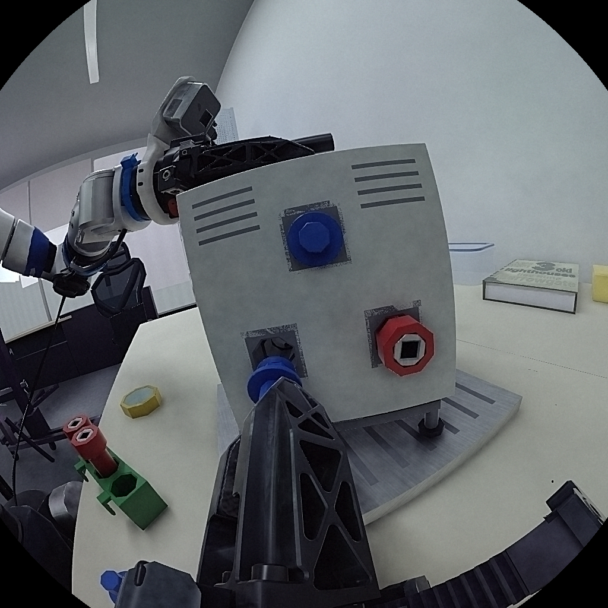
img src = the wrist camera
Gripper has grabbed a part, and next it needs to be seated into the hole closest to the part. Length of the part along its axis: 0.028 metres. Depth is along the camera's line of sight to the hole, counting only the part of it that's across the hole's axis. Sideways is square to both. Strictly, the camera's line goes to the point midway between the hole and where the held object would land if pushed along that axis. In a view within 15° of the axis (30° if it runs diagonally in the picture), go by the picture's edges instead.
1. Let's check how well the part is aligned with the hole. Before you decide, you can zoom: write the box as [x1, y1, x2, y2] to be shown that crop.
[220, 300, 320, 400]
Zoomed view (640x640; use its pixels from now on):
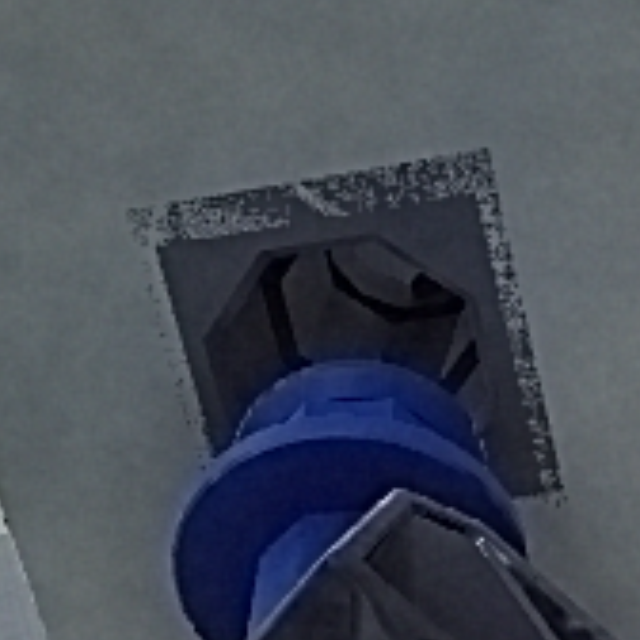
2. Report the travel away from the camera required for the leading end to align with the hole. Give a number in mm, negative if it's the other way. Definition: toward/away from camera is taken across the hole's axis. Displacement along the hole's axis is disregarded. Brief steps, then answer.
Leading end at (360, 453), hole at (352, 370)
Gap along the axis ≈ 3.6 mm
Pushed straight in, it lands at (368, 432)
Its miss has a component of 51.7 px away from the camera
Scale that way ≈ 12.0 px/mm
Offset = 51.7 / 12.0 = 4.3 mm
Final answer: -4.3
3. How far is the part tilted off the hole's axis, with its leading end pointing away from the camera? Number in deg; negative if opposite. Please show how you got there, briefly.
Leading end at (360, 453)
10 mm back along its center line: (353, 533)
If it were straight, that would be at (336, 518)
The difference has a component of 7.8 px away from the camera
At about 12.63 px/mm, that's 7.8 / 12.63 = 0.6 mm
Its back end leans asin(0.6 / 10) = 3° that way, so its leading end points towards the camera
Final answer: -3
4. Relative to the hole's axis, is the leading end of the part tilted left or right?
Left
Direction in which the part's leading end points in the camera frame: [-0.05, -0.31, 0.95]
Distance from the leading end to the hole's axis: 5.1 mm
